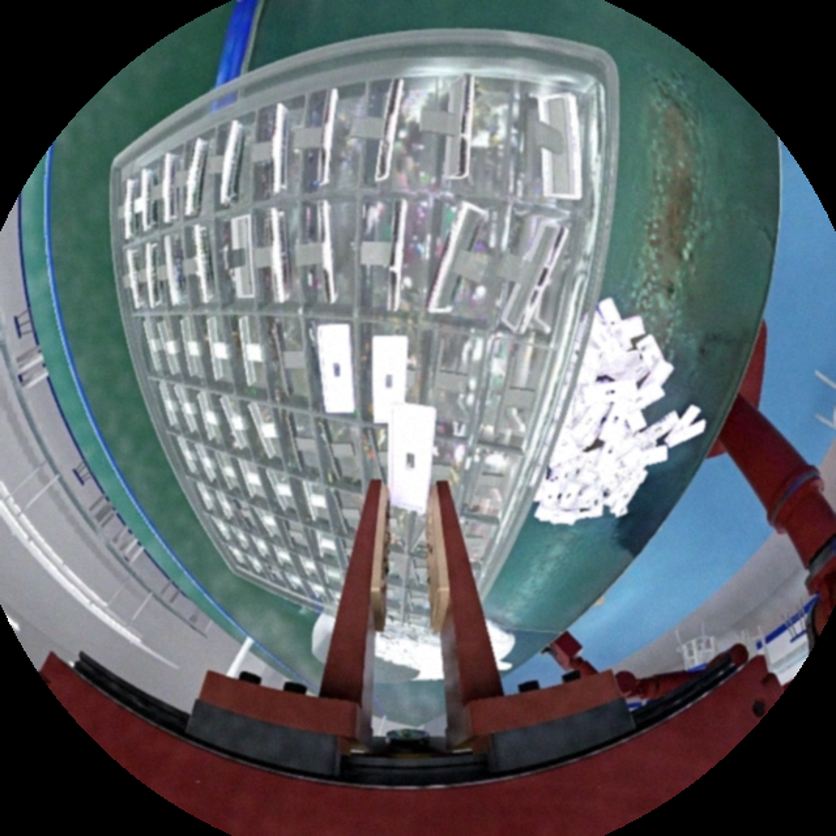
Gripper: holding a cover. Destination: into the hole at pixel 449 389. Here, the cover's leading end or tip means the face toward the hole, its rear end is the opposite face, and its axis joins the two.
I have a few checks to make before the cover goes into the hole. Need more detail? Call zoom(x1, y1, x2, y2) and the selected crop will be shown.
zoom(310, 240, 630, 560)
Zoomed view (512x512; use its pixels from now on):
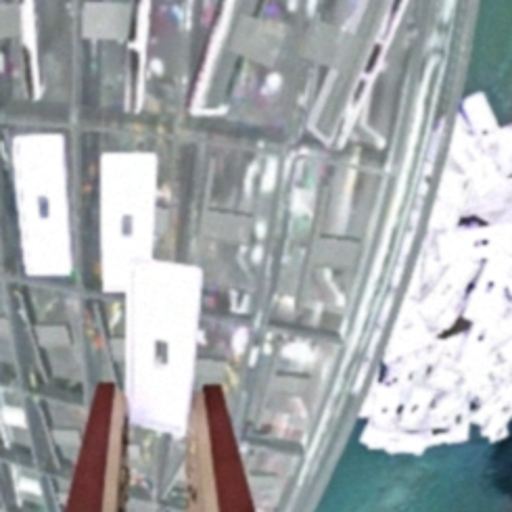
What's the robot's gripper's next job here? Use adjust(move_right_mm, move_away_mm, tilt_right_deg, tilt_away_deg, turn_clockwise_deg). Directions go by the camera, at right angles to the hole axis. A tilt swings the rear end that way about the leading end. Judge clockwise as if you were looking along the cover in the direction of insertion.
adjust(3.0, -9.1, 1, 1, 1)
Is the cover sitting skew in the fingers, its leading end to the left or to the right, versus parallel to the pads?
Right
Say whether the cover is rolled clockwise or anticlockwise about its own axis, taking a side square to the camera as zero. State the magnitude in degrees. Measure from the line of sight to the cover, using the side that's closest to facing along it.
Anticlockwise, 17°
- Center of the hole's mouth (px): (223, 238)
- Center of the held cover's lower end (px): (163, 349)
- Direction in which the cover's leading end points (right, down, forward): [0.25, -0.48, 0.84]
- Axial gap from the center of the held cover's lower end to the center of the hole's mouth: 30.9 mm
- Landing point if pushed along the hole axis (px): (197, 266)
